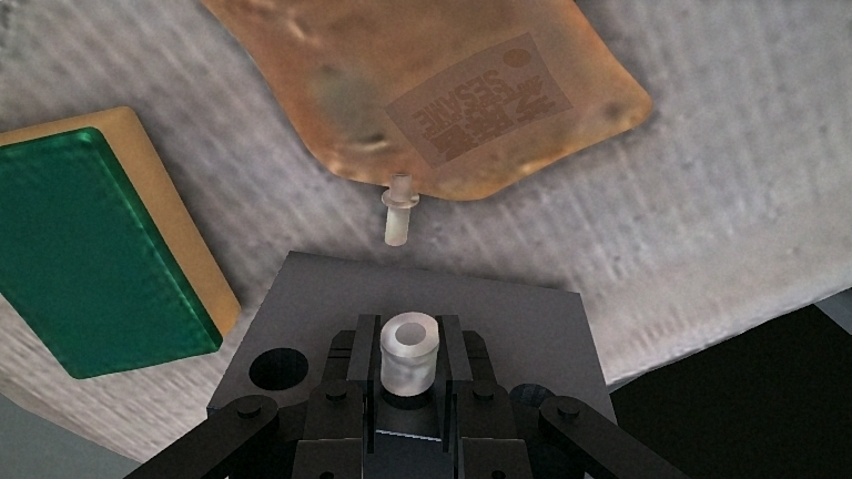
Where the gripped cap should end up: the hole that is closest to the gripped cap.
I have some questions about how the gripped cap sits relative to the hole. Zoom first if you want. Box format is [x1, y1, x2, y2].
[340, 300, 510, 470]
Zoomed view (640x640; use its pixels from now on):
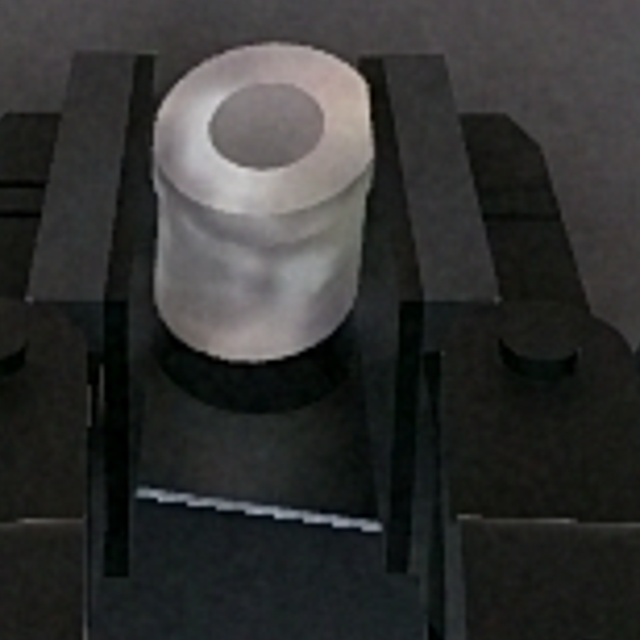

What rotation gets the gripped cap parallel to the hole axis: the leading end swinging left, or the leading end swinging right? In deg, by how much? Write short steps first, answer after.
Leading end at (251, 291)
10 mm back along its center line: (258, 202)
If it were straight, that would be at (265, 200)
The difference has a component of 6.4 px left
At about 12.69 px/mm, that's 6.4 / 12.69 = 0.5 mm
Its tail end leans asin(0.5 / 10) = 3° that way, so its leading end points right
=> Left, 3°

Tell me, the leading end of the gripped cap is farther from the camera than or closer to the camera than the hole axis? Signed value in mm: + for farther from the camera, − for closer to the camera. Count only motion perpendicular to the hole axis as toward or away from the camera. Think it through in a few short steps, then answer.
Leading end at (251, 291), hole at (254, 326)
Gap along the axis ≈ 8.1 mm
Pushed straight in, it lands at (241, 359)
Its miss has a component of 35.2 px closer to the camera
Scale that way ≈ 9.15 px/mm
Offset = 35.2 / 9.15 = 3.8 mm
=> -3.8

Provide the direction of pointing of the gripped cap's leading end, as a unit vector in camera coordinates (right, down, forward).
[-0.07, 0.83, 0.55]
